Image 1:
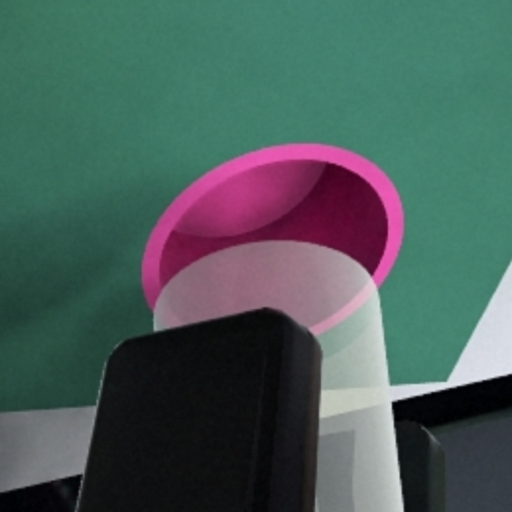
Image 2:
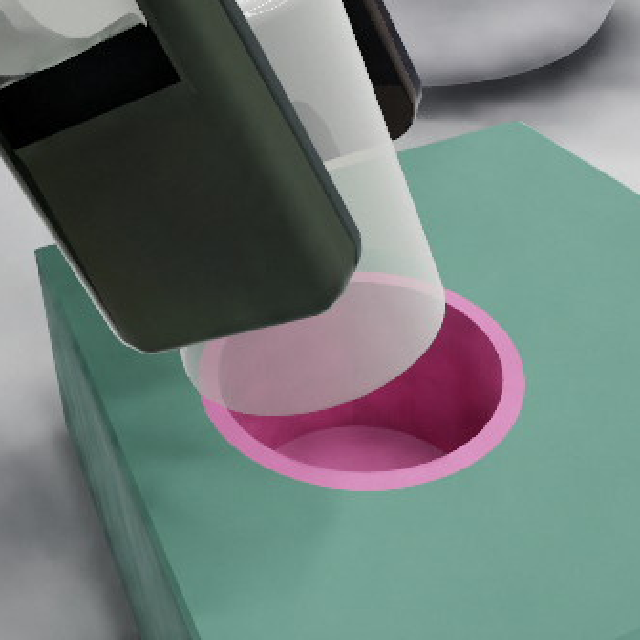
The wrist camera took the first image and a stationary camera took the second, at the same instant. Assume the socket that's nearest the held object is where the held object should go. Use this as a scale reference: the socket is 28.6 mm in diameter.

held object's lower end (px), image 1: (267, 313)
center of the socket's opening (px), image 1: (277, 258)
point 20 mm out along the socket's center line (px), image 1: (330, 381)
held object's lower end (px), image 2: (312, 323)
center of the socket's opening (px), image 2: (357, 364)
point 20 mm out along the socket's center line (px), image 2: (353, 193)
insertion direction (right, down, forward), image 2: [0.07, 0.91, 0.40]
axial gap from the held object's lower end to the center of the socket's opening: 5.3 mm
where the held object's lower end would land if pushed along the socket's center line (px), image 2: (314, 365)
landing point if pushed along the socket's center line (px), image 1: (255, 283)

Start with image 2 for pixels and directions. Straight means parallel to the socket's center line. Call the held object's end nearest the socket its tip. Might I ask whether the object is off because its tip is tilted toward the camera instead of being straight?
Yes

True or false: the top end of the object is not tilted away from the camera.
False

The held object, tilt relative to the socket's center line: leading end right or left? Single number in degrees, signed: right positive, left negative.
13

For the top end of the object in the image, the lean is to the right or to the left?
left

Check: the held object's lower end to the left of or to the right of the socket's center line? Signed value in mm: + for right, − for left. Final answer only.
-4.4

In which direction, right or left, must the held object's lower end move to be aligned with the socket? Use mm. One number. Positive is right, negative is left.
4.4
